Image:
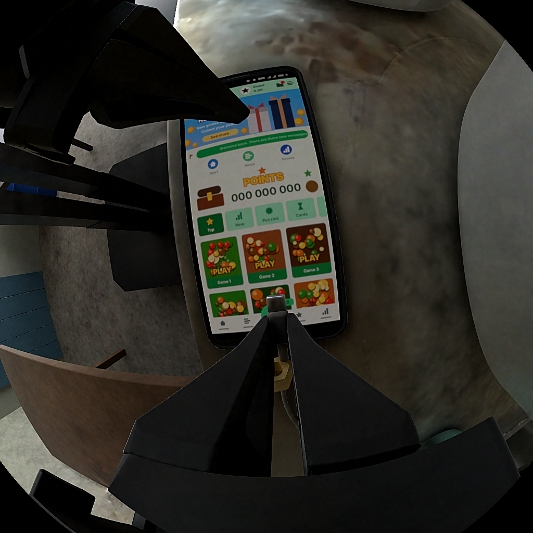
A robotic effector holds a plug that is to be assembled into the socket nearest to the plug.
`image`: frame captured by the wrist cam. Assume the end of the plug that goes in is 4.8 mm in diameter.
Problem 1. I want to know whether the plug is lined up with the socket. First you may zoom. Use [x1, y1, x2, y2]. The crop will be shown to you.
[230, 280, 340, 390]
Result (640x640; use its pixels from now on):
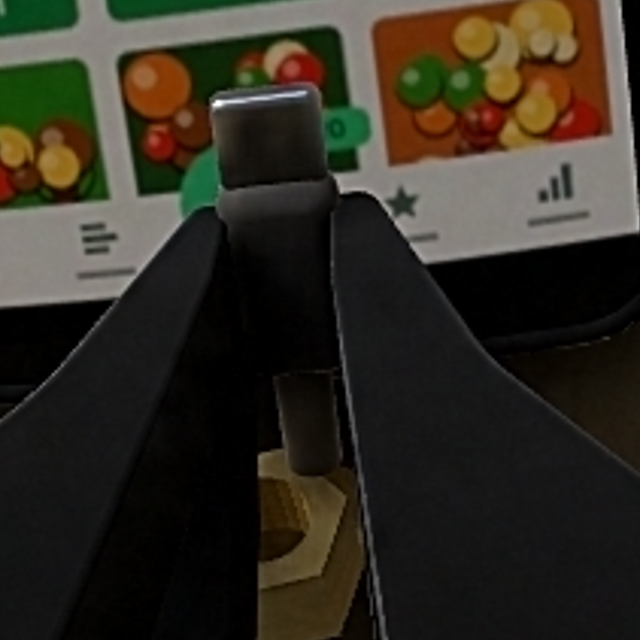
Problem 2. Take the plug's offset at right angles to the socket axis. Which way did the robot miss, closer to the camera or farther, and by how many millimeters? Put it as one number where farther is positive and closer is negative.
+3.2 mm
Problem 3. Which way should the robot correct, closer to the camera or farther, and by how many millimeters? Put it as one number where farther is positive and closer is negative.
-3.2 mm
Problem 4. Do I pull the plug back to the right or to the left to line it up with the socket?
left
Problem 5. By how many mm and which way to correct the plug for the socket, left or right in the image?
5.9 mm left
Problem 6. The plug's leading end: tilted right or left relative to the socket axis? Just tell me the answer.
Left
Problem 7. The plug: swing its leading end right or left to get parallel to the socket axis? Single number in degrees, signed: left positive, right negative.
-5
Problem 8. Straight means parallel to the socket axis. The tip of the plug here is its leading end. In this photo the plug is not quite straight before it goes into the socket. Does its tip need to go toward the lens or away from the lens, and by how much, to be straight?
Away from the lens, 14°
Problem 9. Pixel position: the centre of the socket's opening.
(261, 519)
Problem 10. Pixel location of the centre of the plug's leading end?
(314, 457)
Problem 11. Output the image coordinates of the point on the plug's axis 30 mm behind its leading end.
(274, 172)
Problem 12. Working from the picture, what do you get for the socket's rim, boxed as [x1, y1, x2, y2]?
[212, 477, 310, 562]
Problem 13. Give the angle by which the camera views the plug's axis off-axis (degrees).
45°
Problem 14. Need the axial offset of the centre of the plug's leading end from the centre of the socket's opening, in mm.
2.2 mm
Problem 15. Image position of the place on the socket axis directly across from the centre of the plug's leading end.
(257, 507)
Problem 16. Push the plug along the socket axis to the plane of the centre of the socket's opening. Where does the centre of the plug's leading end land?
(317, 470)
